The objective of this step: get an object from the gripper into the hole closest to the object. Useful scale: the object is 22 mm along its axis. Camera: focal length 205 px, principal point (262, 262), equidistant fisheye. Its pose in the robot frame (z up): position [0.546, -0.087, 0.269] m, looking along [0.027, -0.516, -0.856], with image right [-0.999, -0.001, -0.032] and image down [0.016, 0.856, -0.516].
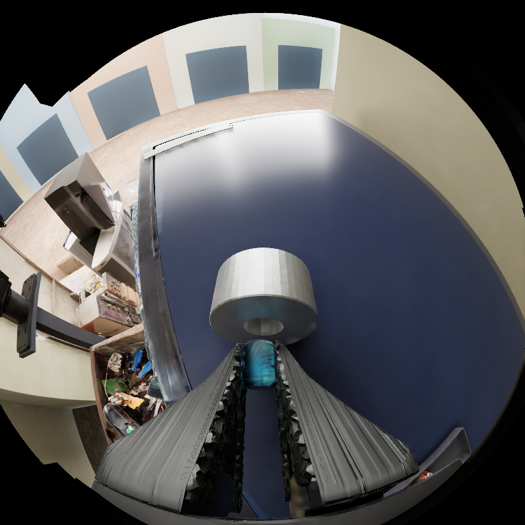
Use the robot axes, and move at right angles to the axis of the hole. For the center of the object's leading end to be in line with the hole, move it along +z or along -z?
-z
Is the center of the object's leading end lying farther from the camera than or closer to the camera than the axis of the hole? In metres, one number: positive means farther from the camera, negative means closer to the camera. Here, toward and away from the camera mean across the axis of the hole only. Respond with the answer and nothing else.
-0.0019
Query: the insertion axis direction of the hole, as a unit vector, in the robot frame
[0.00, -0.97, -0.26]
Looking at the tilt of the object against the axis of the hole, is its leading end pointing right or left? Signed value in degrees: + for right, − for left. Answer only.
-0.4
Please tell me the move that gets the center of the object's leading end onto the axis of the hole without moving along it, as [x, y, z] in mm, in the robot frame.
[-1.6, 0.5, -1.9]
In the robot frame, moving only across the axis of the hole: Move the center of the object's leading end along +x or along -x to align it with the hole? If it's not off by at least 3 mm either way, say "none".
none
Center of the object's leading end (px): (260, 344)
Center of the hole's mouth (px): (263, 327)
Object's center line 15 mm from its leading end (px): (259, 373)
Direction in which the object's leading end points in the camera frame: [0.00, -0.69, 0.72]
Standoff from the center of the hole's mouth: 0.0108 m
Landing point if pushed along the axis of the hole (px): (260, 325)
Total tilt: 0.7 degrees
